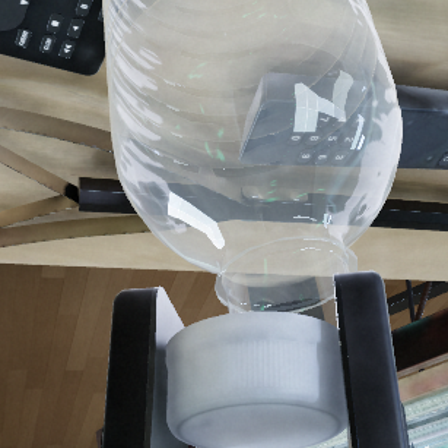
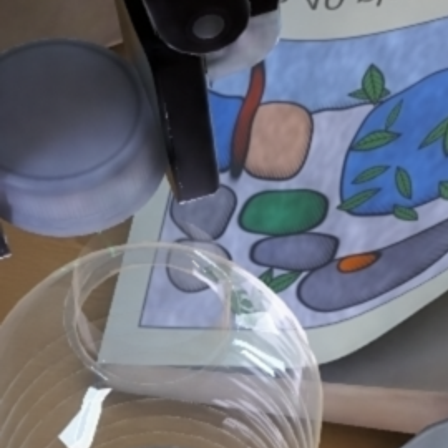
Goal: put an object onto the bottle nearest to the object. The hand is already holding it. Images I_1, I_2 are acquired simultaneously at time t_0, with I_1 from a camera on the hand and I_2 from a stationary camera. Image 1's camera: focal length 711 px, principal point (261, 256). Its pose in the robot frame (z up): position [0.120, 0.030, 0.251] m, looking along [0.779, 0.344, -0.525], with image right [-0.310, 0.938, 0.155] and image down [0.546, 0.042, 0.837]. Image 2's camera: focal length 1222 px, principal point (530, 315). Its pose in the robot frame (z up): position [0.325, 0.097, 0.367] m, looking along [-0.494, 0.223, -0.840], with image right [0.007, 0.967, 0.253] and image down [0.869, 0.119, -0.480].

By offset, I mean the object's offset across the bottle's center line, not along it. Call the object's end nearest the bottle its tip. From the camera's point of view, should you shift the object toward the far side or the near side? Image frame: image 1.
The far side
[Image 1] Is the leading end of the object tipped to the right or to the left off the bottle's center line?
Right
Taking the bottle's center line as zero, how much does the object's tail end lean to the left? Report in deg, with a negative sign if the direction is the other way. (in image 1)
+7.2
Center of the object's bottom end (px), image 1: (257, 351)
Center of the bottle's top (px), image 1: (287, 284)
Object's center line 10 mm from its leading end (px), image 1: (259, 415)
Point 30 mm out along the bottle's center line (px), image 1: (319, 438)
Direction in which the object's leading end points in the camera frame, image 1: [-0.03, -0.86, 0.51]
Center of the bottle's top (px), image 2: (153, 309)
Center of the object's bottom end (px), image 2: (71, 155)
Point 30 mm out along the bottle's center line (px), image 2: (152, 207)
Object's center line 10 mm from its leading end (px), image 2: (58, 117)
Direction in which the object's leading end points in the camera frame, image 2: [-0.15, 0.44, 0.89]
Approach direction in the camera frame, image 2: [-0.25, 0.48, 0.84]
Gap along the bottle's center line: 20.5 mm
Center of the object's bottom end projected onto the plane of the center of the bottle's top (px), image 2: (79, 229)
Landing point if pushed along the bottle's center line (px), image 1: (239, 240)
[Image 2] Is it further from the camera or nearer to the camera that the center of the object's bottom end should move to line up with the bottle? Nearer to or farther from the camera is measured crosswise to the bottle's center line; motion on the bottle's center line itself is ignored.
Nearer
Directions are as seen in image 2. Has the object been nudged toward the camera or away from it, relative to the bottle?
Away from it
